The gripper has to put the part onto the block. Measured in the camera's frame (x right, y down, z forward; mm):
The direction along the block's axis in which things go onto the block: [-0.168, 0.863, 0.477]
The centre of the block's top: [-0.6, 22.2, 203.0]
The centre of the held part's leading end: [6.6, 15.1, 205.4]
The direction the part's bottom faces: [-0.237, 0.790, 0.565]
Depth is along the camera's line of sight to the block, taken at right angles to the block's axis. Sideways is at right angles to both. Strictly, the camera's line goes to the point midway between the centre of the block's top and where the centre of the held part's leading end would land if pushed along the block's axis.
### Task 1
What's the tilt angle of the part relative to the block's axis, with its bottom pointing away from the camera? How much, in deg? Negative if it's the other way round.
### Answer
+6
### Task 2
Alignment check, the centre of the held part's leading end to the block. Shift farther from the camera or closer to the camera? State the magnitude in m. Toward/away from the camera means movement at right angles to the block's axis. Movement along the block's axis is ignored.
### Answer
Closer, 0.006 m
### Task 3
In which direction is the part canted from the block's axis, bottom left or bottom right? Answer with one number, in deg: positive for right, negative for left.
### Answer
-5
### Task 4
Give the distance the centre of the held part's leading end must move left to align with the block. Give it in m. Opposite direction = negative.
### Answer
+0.005
